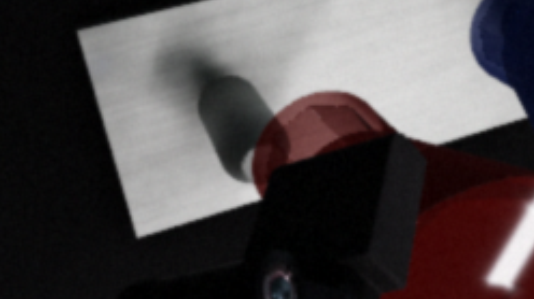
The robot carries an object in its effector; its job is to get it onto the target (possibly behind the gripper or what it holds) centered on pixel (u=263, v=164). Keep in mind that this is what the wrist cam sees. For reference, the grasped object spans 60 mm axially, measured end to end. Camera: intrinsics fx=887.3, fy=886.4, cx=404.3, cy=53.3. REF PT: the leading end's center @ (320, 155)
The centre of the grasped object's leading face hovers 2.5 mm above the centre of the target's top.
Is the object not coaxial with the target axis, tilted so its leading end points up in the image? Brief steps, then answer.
Leading end at (320, 155)
30 mm back along its center line: (388, 236)
If it were straight, that would be at (370, 220)
The difference has a component of 19.8 px down in the image
At about 5.76 px/mm, that's 19.8 / 5.76 = 3.4 mm
Its tail end leans asin(3.4 / 30) = 7° that way, so its leading end points up in the image
So: yes
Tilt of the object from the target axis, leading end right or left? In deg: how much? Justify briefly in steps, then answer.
Leading end at (320, 155)
30 mm back along its center line: (388, 236)
If it were straight, that would be at (370, 220)
The difference has a component of 18.5 px right
At about 6.03 px/mm, that's 18.5 / 6.03 = 3.1 mm
Its tail end leans asin(3.1 / 30) = 6° that way, so its leading end points left
So: 6° left
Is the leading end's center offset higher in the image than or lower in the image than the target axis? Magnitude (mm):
1.2 mm higher
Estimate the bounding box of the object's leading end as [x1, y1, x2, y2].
[251, 90, 384, 218]
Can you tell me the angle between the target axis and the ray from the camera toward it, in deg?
24
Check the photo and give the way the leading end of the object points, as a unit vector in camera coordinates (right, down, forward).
[-0.44, -0.34, 0.83]
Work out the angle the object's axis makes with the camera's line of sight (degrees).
34
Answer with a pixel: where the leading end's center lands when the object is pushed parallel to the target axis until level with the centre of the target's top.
(316, 151)
